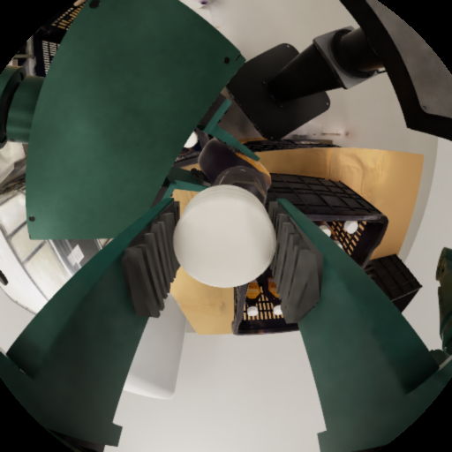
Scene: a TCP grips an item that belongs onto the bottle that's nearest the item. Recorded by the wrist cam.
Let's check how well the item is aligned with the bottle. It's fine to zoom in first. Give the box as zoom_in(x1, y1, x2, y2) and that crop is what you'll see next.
zoom_in(120, 110, 300, 290)
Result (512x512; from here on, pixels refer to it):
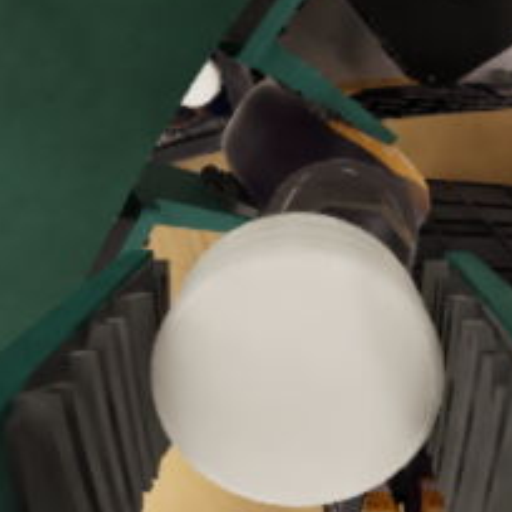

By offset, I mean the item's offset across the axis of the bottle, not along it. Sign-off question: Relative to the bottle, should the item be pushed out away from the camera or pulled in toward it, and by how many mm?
Out away from the camera, 6 mm

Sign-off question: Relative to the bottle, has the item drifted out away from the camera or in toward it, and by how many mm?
In toward the camera, 6 mm
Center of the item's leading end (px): (298, 333)
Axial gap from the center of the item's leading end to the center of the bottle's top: 36 mm
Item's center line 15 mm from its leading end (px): (297, 382)
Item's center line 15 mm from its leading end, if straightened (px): (296, 394)
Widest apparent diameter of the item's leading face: 241 px
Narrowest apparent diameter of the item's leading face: 222 px
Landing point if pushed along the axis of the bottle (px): (301, 244)
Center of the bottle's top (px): (346, 267)
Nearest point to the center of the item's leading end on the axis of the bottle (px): (360, 362)

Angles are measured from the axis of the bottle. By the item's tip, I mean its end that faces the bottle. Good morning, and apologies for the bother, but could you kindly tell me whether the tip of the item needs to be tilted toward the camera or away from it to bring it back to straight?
Toward
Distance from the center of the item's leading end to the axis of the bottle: 11 mm
